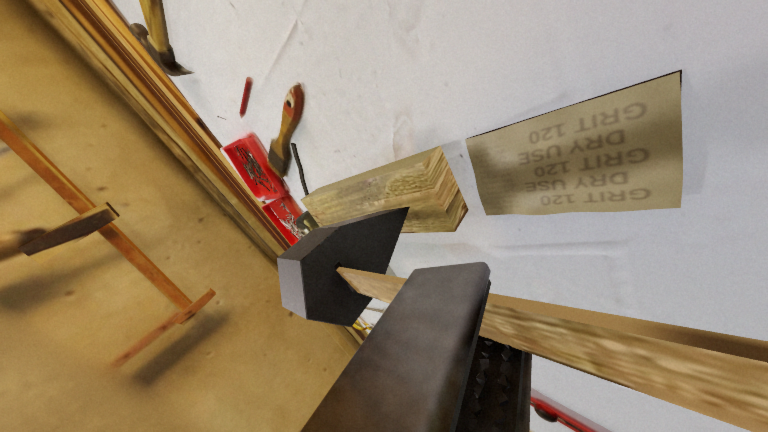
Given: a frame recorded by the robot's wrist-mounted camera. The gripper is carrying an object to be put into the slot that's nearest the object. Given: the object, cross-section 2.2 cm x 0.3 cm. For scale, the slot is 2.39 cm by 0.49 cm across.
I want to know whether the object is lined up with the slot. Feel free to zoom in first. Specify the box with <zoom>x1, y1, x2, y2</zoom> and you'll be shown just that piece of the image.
<zoom>300, 210, 470, 380</zoom>
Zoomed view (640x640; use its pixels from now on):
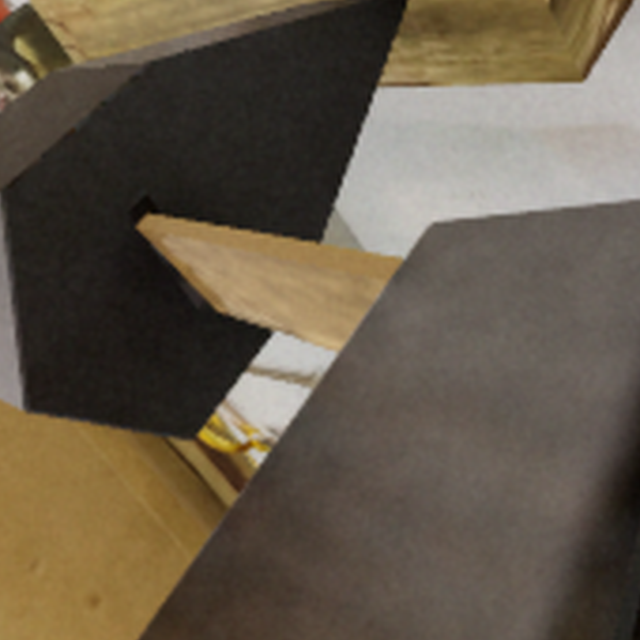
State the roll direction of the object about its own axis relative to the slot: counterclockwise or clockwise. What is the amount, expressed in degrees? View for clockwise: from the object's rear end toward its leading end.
6 deg counterclockwise
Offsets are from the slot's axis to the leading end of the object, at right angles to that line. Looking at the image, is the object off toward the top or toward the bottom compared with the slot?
It's off toward the bottom of the image.
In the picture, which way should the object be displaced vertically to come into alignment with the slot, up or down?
Up
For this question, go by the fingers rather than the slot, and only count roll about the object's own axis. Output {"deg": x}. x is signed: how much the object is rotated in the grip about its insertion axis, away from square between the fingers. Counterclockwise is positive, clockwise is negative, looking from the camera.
{"deg": 8}
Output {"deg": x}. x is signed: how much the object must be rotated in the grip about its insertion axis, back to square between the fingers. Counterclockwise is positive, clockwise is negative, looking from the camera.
{"deg": -8}
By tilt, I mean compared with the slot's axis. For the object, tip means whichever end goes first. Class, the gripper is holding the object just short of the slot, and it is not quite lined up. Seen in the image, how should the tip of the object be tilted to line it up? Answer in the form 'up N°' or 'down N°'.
down 2°
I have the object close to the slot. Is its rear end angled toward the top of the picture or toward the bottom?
Bottom
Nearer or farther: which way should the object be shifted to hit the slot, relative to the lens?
Farther
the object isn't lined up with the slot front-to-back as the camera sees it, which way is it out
forward, toward the camera
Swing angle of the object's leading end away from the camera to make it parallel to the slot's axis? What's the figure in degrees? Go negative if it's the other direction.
-10
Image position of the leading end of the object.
(183, 262)
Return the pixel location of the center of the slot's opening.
(172, 251)
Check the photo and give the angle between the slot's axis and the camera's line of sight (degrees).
35
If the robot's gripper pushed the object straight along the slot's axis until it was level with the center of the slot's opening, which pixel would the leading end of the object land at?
(162, 258)
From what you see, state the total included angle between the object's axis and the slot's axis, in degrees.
10
